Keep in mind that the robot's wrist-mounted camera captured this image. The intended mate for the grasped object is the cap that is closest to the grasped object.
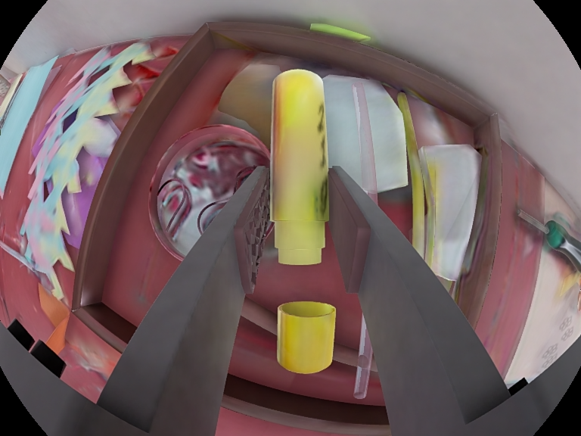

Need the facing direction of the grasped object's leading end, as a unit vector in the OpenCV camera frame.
[0.00, 1.00, -0.06]

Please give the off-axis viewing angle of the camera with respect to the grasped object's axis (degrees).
82

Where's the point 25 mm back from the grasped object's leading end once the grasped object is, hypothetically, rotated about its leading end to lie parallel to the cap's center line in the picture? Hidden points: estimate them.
[301, 200]

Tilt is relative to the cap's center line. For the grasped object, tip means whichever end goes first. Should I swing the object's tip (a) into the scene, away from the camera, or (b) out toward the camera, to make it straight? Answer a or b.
b

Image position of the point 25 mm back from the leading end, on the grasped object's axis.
[299, 199]

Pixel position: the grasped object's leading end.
[299, 261]

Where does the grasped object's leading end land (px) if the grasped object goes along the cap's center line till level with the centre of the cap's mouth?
[298, 309]

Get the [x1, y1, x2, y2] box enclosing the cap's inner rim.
[281, 302, 331, 316]

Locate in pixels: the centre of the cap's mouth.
[306, 308]

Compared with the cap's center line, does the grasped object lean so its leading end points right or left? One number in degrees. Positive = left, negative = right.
-1

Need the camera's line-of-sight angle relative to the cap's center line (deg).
73

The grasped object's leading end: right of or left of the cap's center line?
left

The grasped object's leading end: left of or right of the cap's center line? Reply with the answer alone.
left

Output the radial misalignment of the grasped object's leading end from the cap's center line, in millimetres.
3.6
